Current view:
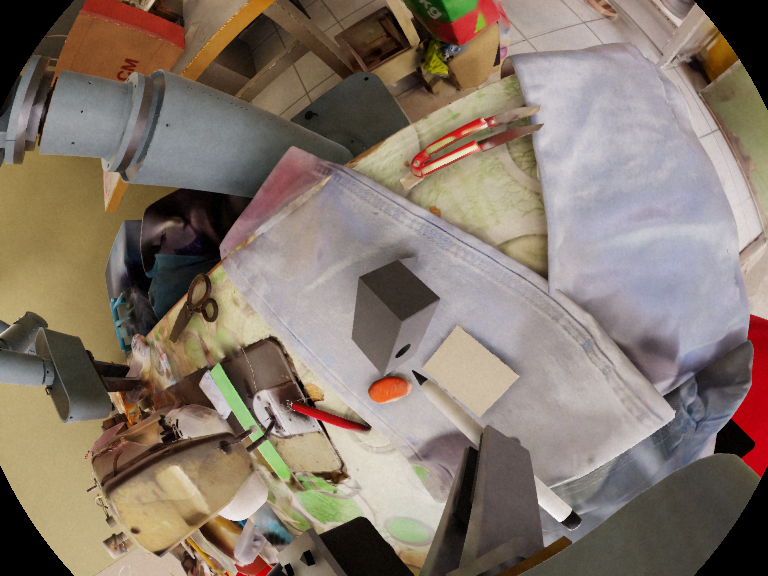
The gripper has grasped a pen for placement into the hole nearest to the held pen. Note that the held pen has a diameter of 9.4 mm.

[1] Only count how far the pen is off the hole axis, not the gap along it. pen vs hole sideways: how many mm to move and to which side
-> 3.9 mm, right
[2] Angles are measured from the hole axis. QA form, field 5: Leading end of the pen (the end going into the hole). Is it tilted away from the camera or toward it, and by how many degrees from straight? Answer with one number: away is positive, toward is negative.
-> 8°
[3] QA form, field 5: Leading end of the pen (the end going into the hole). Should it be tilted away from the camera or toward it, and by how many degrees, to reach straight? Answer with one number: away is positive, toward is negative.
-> -8°
